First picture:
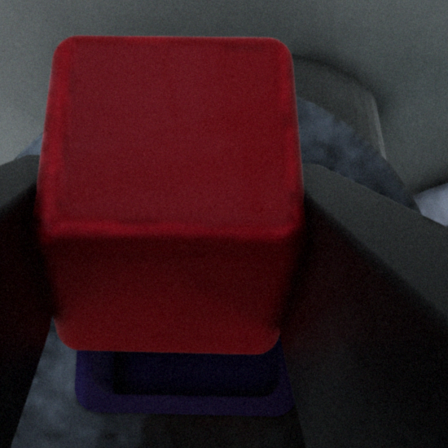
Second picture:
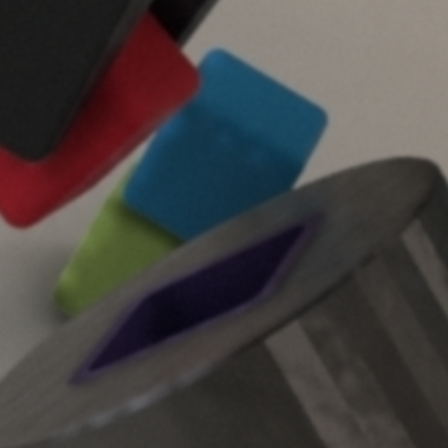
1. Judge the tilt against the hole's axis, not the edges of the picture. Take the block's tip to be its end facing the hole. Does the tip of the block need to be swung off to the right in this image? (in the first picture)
Yes.
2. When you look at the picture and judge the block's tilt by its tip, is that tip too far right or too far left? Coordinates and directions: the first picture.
The tip is too far left.
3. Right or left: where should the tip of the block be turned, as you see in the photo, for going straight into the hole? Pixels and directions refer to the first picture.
right
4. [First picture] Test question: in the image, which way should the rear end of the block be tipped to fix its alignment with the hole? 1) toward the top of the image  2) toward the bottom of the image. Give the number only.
2
